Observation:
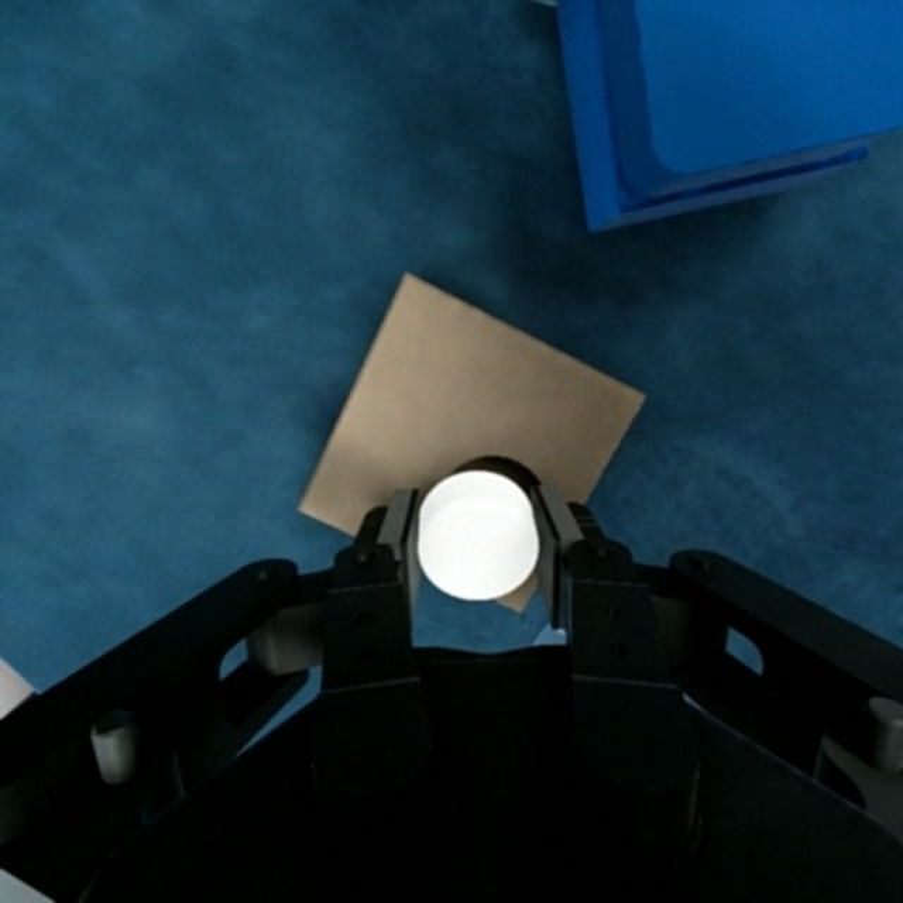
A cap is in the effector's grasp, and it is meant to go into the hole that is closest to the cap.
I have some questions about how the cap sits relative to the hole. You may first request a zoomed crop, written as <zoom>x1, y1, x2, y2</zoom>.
<zoom>350, 410, 600, 660</zoom>
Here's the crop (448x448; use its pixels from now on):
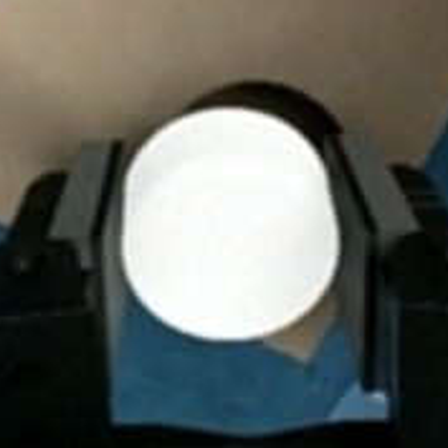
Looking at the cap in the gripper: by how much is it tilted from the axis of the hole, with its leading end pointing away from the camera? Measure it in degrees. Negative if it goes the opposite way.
-10
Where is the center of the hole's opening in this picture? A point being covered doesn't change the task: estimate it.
[253, 179]
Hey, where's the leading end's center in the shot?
[226, 201]
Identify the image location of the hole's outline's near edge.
[238, 82]
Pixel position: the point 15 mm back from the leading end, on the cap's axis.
[231, 254]
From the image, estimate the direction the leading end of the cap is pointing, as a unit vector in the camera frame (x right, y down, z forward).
[0.00, -0.39, 0.92]
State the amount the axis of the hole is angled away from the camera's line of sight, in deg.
19 deg
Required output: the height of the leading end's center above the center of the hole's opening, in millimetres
9 mm
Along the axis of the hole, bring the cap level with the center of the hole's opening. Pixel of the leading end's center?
[224, 181]
